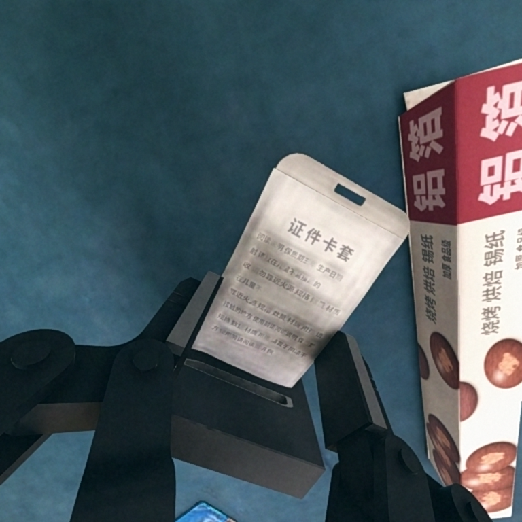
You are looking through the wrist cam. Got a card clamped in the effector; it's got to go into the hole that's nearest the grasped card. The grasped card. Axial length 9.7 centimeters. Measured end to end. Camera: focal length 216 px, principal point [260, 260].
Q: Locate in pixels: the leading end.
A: [242, 368]
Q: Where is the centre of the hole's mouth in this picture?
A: [238, 382]
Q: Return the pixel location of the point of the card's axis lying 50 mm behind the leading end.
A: [291, 287]
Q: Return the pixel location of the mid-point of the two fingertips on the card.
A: [273, 323]
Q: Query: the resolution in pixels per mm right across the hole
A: 1.9
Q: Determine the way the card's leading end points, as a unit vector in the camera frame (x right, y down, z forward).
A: [-0.44, 0.84, 0.31]
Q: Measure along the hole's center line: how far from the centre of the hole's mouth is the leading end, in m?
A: 0.0128 m
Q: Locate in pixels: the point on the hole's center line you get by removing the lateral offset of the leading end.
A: [248, 364]
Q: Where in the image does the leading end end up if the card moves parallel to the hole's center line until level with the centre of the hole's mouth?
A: [231, 387]
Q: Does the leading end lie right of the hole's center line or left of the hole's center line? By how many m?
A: left, 0.0018 m
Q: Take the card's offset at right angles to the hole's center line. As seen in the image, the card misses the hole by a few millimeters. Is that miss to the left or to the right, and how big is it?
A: To the left, 1.8 mm
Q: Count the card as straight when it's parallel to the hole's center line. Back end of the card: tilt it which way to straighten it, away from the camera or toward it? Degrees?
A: Away from the camera, 5°
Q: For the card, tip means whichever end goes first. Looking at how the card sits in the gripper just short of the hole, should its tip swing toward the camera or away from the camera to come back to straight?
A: Its tip should swing 5° toward the camera.
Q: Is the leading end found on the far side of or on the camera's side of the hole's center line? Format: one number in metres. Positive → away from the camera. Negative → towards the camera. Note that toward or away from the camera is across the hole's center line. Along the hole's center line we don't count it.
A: -0.0059
